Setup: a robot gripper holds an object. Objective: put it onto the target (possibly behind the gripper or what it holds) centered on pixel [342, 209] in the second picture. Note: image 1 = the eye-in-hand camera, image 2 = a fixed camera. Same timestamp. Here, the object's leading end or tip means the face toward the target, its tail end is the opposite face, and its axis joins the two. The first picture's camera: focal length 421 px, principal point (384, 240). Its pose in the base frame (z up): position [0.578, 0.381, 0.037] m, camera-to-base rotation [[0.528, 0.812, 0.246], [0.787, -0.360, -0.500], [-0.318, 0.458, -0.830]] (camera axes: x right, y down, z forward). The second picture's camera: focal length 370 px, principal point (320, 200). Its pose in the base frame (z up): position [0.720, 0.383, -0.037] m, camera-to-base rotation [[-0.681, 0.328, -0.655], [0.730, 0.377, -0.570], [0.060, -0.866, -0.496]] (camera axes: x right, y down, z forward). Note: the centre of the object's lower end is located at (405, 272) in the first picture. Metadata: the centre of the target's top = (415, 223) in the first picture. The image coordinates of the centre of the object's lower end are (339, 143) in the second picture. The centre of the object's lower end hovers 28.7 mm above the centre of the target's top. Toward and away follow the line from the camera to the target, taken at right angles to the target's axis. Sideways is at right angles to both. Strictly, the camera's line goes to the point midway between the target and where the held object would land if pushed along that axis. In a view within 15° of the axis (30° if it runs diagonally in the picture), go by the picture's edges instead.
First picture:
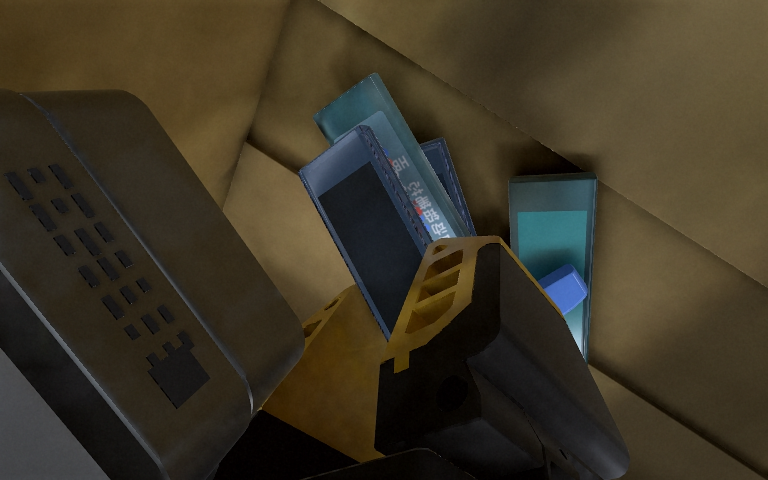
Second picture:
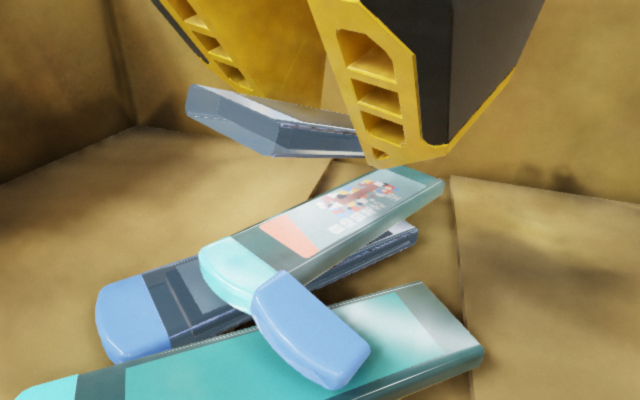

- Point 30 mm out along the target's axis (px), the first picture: (393, 260)
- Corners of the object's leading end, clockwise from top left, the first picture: (308, 171), (370, 124), (515, 388), (437, 412)
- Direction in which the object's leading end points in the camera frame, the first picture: [0.42, -0.17, 0.89]
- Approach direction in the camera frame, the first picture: [0.32, -0.46, 0.83]
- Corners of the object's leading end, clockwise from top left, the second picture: (183, 114), (369, 136), (428, 160), (270, 159)
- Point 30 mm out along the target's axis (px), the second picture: (349, 135)
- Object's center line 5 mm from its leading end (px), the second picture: (343, 129)
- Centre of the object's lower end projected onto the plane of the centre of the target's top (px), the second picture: (332, 215)
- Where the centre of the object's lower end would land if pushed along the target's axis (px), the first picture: (424, 235)

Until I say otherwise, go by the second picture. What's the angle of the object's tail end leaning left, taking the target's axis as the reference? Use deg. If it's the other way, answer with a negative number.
-13

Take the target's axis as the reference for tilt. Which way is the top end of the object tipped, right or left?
It's tipped right.

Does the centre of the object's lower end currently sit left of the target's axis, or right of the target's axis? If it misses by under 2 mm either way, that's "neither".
Left

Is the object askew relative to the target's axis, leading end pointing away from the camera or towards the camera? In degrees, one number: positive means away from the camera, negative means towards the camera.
-12

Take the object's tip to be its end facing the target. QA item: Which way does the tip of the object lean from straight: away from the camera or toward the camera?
The tip leans 12° toward the camera.

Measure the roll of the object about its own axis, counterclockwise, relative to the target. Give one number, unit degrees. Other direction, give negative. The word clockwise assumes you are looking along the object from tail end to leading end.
4

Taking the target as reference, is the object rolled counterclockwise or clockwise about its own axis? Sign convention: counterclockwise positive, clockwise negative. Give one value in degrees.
4

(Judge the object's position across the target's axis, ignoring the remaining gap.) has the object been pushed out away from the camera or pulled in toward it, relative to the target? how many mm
pulled in toward the camera, 5.4 mm

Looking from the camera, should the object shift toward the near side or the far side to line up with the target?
Far side

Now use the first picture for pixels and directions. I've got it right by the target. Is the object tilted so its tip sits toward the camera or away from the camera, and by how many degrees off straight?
Tip away from the camera, 12°

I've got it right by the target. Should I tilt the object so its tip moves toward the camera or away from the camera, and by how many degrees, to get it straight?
Tip toward the camera, 12°
